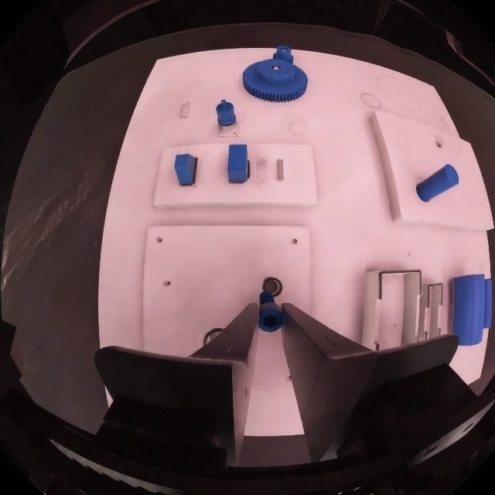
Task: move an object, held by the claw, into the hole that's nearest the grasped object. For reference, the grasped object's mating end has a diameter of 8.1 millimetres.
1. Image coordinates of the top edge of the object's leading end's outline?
(266, 290)
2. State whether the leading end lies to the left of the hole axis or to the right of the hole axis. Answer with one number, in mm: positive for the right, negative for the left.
-4.0
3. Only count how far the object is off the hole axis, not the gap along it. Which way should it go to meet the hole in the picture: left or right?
Right
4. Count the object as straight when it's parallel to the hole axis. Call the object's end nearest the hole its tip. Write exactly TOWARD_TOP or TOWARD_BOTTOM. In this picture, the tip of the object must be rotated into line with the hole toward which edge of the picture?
TOWARD_BOTTOM
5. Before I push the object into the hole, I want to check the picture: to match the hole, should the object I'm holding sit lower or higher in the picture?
higher
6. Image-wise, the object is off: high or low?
Low
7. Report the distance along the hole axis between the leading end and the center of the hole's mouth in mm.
Hard to tell from nearly end-on: about 0 to 13 mm. A side view would help.
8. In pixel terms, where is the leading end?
(266, 296)
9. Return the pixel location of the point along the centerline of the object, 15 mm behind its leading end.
(268, 308)
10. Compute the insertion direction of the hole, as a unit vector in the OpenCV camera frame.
[0.04, 0.16, 0.99]
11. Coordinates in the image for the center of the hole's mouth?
(272, 287)
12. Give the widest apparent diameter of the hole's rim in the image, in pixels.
14 px
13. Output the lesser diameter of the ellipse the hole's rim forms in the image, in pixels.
14 px
